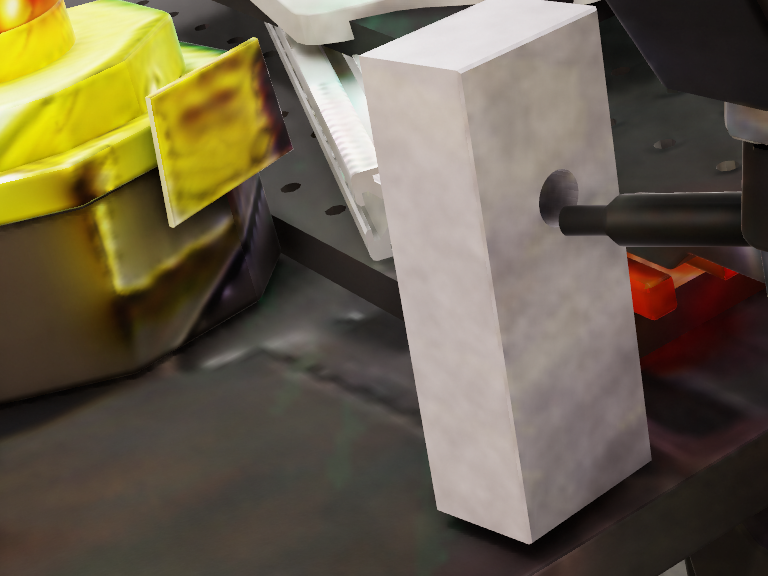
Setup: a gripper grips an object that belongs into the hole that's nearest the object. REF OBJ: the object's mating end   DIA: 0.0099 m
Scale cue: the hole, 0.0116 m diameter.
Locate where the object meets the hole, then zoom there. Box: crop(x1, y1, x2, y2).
crop(498, 50, 768, 320)
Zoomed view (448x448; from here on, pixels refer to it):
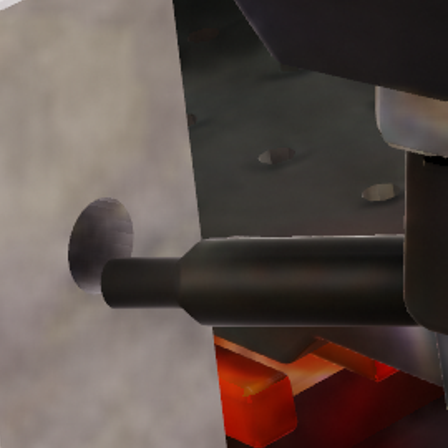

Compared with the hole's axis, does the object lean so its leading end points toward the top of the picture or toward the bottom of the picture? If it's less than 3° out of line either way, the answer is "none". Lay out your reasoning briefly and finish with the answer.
Leading end at (115, 283)
30 mm back along its center line: (335, 281)
If it were straight, that would be at (320, 327)
The difference has a component of 48.2 px toward the top of the picture
At about 9.06 px/mm, that's 48.2 / 9.06 = 5.3 mm
Its back end leans asin(5.3 / 30) = 10° that way, so its leading end points toward the bottom of the picture
Answer: Down

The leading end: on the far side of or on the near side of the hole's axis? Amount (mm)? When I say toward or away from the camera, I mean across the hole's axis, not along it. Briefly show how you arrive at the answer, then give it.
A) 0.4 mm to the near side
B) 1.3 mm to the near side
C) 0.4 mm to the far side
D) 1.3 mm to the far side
Leading end at (115, 283), hole at (101, 245)
Gap along the axis ≈ 4.5 mm
Pushed straight in, it lands at (86, 277)
Its miss has a component of 7.4 px to the near side
Scale that way ≈ 5.51 px/mm
Offset = 7.4 / 5.51 = 1.3 mm
Answer: B

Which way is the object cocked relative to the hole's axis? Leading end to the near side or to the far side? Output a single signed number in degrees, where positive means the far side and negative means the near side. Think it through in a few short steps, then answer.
If it were straight, the object would be seen about 50° from end-on
It's seen about 54° from end-on
Its back end leans 54 - 50 = 4° to the far side, so its leading end points to the near side
Answer: -4

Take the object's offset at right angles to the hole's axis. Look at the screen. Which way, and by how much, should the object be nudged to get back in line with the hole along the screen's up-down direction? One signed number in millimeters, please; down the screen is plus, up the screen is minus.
-3.9 mm

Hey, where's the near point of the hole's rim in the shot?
(69, 239)

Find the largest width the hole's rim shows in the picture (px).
98

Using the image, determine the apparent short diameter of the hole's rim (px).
64

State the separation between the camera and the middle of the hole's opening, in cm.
38.5 cm

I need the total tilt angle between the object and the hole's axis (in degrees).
11
